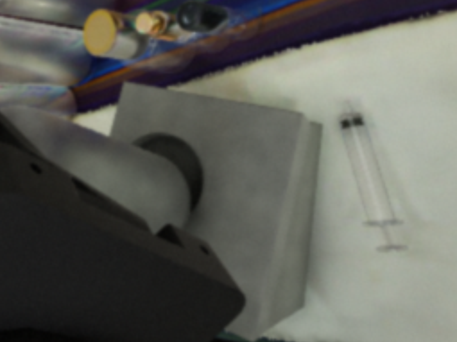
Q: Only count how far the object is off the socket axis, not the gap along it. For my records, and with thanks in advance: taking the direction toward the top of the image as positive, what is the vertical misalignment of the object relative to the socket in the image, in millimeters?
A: -13.6 mm

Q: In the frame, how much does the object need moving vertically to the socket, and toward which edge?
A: 13.6 mm, toward the top edge

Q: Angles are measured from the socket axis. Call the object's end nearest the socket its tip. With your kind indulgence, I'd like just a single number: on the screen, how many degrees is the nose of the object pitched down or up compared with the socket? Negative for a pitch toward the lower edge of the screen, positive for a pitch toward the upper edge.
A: -2°

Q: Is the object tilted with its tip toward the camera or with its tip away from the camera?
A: It's tilted 7° with its tip toward the camera.

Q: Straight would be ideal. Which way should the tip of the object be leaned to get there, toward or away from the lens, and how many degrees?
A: Away from the lens, 7°

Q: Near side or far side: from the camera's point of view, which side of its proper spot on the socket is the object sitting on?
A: Far side

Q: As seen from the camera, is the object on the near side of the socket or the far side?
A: far
